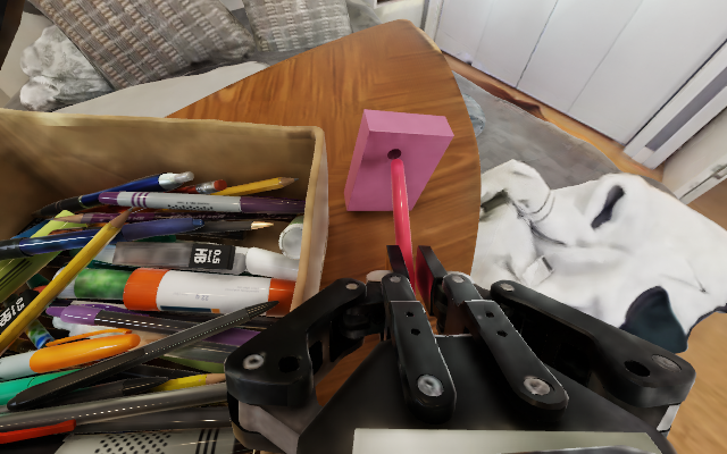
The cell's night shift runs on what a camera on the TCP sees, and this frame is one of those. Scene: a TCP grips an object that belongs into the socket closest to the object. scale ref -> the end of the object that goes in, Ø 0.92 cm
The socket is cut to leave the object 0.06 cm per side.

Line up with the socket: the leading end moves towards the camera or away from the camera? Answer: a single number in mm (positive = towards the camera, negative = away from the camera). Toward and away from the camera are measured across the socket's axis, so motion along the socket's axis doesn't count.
0.1
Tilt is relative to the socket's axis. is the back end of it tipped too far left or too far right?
left
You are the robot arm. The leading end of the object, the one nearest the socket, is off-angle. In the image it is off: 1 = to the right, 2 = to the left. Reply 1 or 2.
1
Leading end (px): [396, 161]
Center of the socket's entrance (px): [394, 154]
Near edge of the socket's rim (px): [392, 149]
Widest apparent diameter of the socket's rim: 15 px
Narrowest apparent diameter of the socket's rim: 10 px
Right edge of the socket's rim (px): [401, 151]
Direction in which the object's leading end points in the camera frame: [0.00, -0.85, 0.52]
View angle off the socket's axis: 46°
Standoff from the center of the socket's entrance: 7.2 mm
